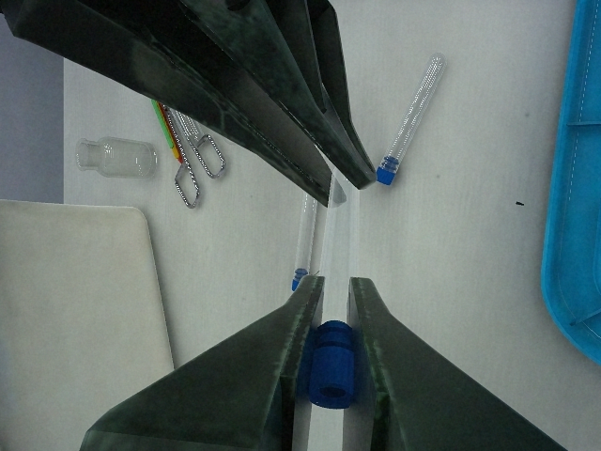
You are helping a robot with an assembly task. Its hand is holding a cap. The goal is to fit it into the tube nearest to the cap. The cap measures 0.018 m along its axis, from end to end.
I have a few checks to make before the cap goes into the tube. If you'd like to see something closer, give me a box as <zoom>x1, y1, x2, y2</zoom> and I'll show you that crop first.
<zoom>230, 250, 420, 440</zoom>
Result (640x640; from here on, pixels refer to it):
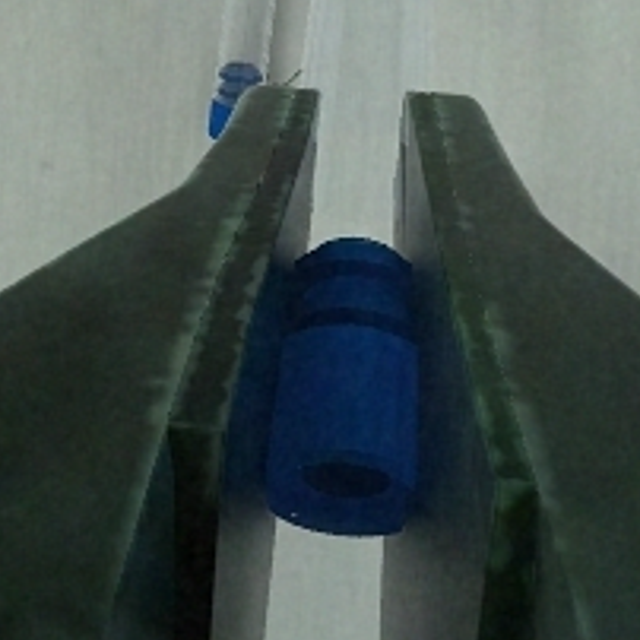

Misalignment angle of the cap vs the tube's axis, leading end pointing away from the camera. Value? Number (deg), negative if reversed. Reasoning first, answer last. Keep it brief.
Leading end at [356, 267]
10 mm back along its center line: [350, 387]
If it were straight, that would be at [348, 380]
The difference has a component of 7.4 px away from the camera
At about 8.59 px/mm, that's 7.4 / 8.59 = 0.9 mm
Its tail end leans asin(0.9 / 10) = 5° that way, so its leading end points towards the camera
So: -5
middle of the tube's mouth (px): [361, 174]
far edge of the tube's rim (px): [358, 217]
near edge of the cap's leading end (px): [359, 227]
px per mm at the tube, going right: 12.2
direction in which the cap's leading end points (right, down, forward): [0.11, -0.65, 0.75]
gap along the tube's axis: 9.9 mm
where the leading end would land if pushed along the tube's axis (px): [363, 171]
